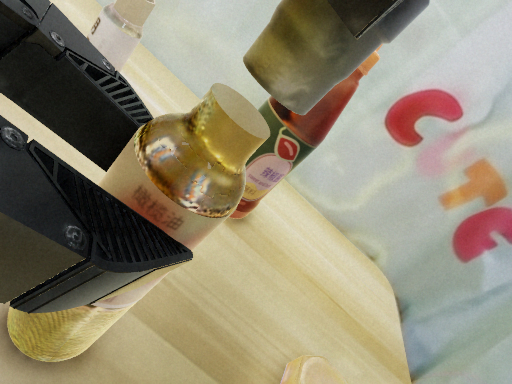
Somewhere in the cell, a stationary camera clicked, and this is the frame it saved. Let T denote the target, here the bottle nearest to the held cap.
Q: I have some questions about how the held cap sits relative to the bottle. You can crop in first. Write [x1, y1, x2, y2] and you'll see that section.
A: [190, 0, 390, 200]
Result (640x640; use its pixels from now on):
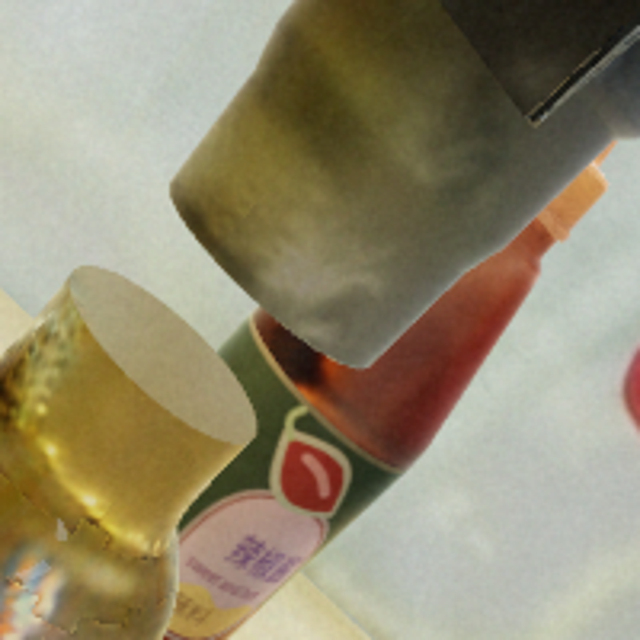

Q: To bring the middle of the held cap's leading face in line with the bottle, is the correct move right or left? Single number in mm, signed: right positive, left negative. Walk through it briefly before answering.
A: Leading end at (271, 275), bottle at (168, 353)
Gap along the axis ≈ 12.5 mm
Pushed straight on, it lands at (190, 365)
Its miss has a component of 24.5 px right
Scale that way ≈ 9.85 px/mm
Offset = 24.5 / 9.85 = 2.5 mm
Answer: -2.5
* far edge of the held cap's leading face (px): (287, 256)
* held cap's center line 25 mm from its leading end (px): (456, 62)
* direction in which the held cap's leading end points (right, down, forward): [-0.64, 0.63, 0.44]
